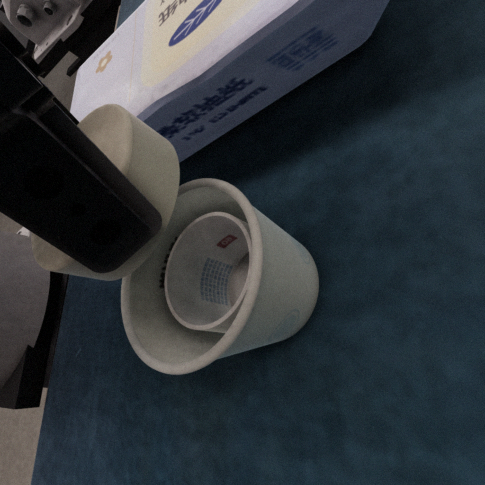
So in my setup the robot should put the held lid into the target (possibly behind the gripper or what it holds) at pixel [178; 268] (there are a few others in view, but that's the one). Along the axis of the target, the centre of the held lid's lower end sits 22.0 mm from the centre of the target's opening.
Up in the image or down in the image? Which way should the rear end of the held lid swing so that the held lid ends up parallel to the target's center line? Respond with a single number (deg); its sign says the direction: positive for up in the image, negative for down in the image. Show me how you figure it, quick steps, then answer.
Leading end at [127, 205]
10 mm back along its center line: [101, 194]
If it were straight, that would be at [101, 194]
The difference has a component of 0.4 px up in the image
At about 3.07 px/mm, that's 0.4 / 3.07 = 0.1 mm
Its rear end leans asin(0.1 / 10) = 1° that way, so its leading end points down in the image
Answer: -1

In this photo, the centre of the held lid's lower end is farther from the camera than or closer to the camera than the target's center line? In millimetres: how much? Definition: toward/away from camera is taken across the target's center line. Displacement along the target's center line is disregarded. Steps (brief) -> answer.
Leading end at [127, 205], target at [178, 268]
Gap along the axis ≈ 22.0 mm
Pushed straight in, it lands at [175, 225]
Its miss has a component of 17.1 px farther from the camera
Scale that way ≈ 1.64 px/mm
Offset = 17.1 / 1.64 = 10.4 mm
Answer: Farther, 10.4 mm
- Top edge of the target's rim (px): [208, 184]
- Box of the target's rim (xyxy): [124, 184, 251, 364]
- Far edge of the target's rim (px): [132, 249]
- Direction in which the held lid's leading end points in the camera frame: [0.61, 0.28, 0.74]
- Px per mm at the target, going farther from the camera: 1.7
